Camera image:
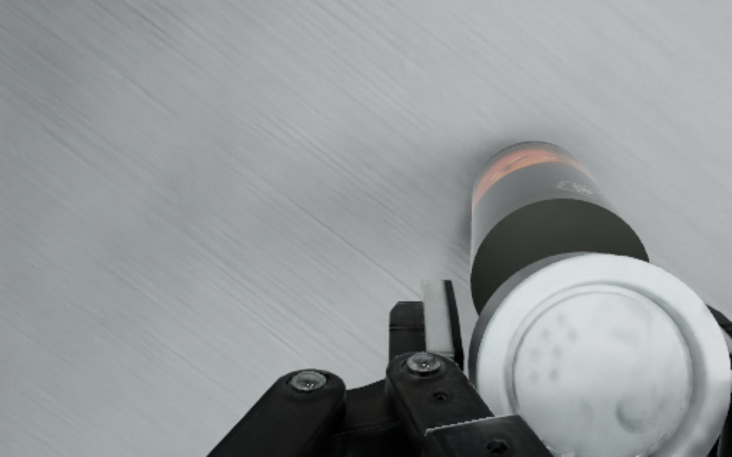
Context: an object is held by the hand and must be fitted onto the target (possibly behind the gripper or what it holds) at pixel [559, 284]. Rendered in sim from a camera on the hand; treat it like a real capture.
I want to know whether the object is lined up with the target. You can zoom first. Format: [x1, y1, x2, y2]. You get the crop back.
[342, 67, 732, 457]
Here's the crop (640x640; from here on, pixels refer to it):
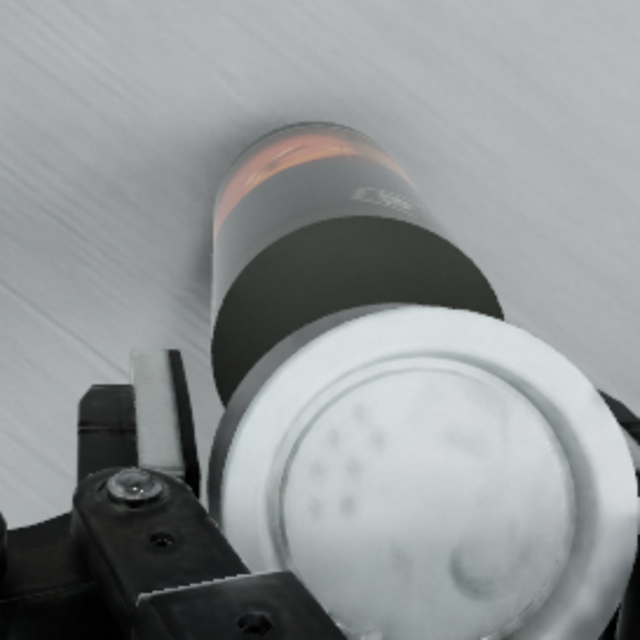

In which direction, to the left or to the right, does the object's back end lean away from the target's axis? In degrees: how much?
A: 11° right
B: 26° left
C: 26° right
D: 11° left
A

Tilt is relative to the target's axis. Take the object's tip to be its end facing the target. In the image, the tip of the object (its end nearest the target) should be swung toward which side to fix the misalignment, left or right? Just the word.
right

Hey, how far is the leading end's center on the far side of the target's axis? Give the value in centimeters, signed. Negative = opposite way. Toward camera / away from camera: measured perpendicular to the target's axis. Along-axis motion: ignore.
0.05

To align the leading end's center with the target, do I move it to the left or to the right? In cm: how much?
0.03 cm right

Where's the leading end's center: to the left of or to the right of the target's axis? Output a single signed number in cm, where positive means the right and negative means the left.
-0.03

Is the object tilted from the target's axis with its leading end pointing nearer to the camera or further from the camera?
Further

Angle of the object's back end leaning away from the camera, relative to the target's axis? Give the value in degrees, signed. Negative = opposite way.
-13

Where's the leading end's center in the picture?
(395, 490)

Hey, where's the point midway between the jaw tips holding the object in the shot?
(324, 406)

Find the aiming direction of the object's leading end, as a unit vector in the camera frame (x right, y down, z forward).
[0.03, -0.01, 1.00]

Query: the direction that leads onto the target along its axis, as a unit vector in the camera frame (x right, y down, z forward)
[0.15, -0.28, 0.95]

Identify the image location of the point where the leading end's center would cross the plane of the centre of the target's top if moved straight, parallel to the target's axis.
(355, 359)

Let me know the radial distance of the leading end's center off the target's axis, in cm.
0.05
